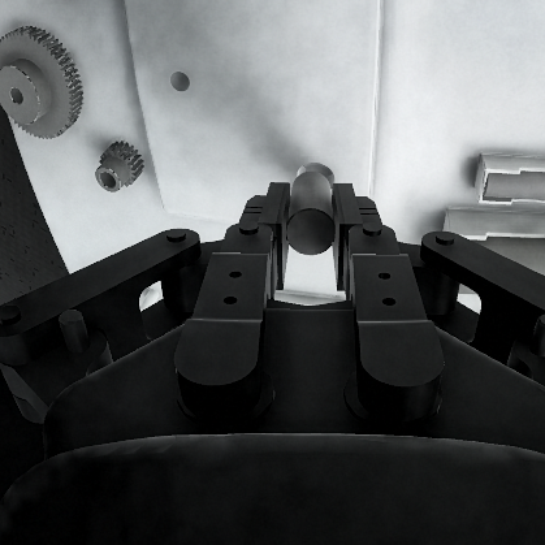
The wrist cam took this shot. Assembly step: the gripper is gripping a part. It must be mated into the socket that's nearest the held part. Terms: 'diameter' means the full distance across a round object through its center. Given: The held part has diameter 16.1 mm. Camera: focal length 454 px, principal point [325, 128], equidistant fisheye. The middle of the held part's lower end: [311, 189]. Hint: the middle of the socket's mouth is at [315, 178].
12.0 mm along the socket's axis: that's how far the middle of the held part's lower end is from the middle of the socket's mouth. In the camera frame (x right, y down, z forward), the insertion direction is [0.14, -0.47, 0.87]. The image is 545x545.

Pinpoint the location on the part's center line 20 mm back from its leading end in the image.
[310, 204]
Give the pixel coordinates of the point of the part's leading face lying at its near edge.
[315, 171]
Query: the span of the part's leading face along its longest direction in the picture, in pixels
39
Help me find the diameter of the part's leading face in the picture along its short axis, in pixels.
37
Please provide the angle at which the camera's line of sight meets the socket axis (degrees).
36.1
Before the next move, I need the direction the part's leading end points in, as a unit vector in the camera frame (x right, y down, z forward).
[-0.03, -0.15, 0.99]
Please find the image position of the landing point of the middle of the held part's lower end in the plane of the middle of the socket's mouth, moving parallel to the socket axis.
[315, 173]
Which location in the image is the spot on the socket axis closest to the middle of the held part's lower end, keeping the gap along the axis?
[311, 194]
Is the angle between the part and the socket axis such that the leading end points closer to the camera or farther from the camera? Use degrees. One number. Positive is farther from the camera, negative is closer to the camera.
+22.0
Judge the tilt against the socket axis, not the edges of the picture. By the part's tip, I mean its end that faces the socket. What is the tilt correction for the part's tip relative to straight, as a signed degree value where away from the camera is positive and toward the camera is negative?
-22.0°
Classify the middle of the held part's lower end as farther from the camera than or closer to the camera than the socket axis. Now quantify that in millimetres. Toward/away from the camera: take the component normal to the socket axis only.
2.7 mm closer
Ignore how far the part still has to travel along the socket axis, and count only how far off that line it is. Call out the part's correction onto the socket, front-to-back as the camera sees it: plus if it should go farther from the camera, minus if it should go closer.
+2.7 mm
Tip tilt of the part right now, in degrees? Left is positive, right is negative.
+4.2°
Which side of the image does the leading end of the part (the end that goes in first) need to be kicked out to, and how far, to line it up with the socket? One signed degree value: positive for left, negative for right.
-4.2°
